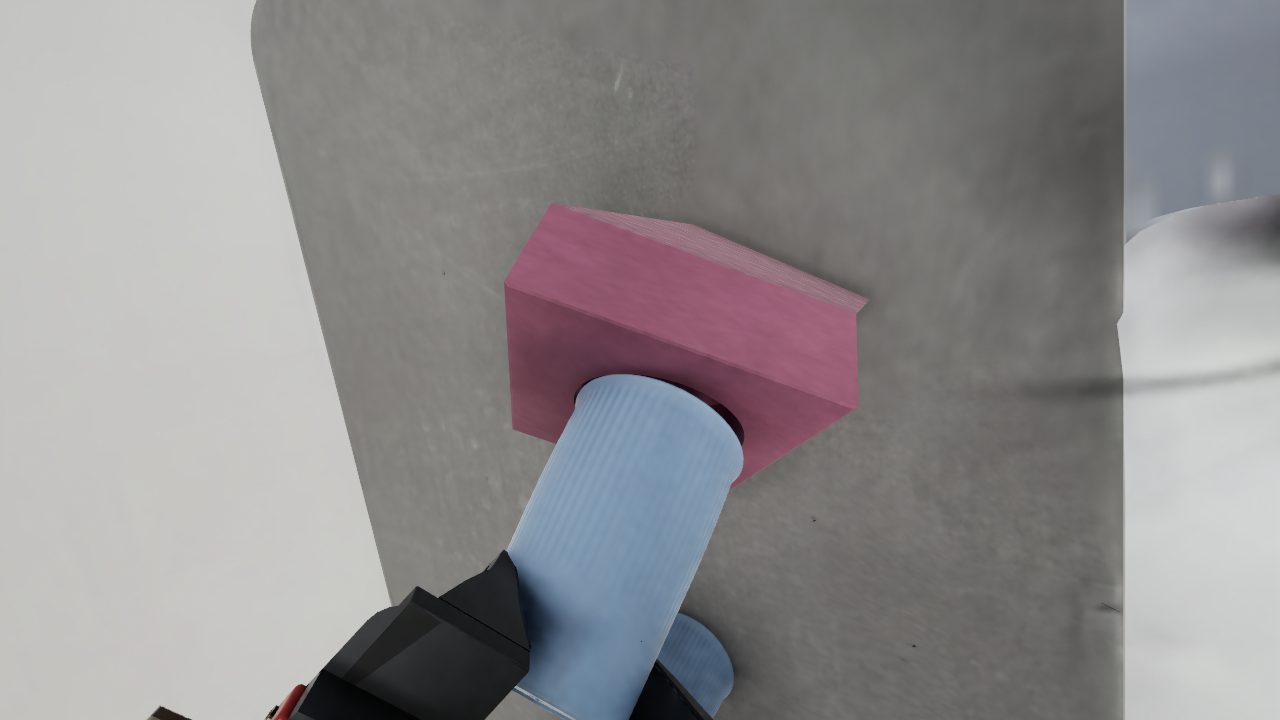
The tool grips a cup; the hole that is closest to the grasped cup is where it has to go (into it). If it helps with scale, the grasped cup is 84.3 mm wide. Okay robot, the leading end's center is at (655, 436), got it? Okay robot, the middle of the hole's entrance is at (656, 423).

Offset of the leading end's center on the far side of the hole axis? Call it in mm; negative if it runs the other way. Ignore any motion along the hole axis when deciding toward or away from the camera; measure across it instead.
-5.3
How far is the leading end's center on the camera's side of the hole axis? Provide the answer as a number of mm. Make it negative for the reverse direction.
5.3
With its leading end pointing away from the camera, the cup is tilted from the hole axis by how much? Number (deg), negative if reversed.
8
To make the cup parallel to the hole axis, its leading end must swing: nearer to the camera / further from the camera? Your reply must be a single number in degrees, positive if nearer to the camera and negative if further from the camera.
8
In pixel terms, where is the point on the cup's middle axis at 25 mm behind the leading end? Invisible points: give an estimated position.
(635, 481)
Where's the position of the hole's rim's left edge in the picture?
(574, 401)
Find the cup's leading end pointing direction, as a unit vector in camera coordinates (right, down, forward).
[0.37, -0.67, 0.64]
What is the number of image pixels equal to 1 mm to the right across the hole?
2.0
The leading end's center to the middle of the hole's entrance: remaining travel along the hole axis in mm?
9.3 mm
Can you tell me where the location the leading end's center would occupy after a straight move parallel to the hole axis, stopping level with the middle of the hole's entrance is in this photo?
(659, 419)
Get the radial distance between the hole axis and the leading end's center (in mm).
5.5
